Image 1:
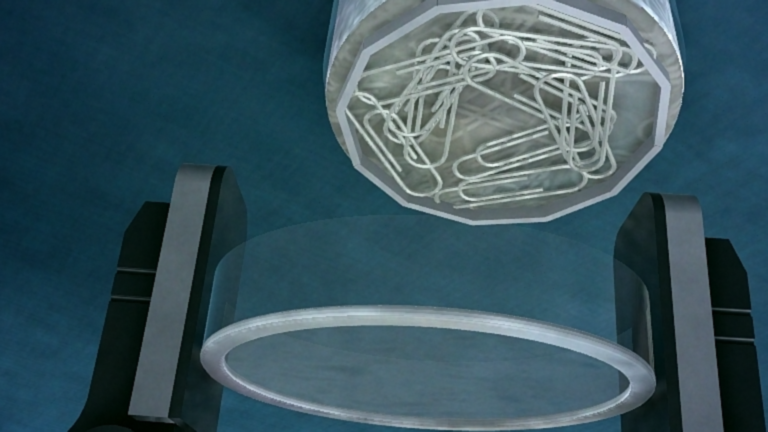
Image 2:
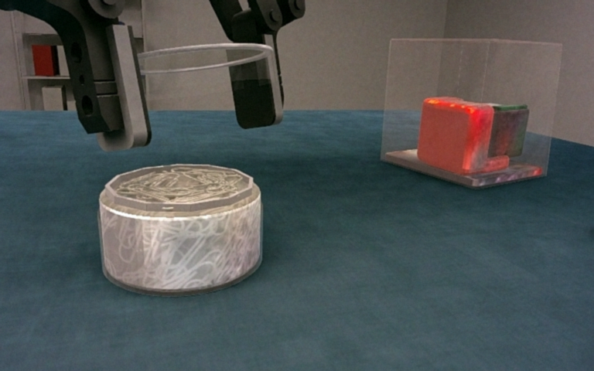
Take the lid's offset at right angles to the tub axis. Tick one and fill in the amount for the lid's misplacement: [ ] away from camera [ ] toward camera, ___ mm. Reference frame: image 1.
Away from camera, 1.7 mm
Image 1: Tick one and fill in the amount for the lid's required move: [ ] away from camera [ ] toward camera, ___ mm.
Toward camera, 1.7 mm
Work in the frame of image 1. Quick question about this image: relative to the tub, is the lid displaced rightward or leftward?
It's displaced leftward.
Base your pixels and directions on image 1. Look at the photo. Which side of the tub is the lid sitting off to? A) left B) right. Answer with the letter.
A
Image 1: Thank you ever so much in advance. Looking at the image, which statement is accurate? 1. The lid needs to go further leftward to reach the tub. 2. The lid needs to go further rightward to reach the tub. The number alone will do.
2
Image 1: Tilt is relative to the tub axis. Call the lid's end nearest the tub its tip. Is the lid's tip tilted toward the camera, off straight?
Yes.
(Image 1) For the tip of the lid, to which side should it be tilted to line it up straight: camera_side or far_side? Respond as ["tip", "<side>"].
["tip", "far_side"]
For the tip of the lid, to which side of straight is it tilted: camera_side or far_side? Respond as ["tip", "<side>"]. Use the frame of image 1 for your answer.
["tip", "camera_side"]
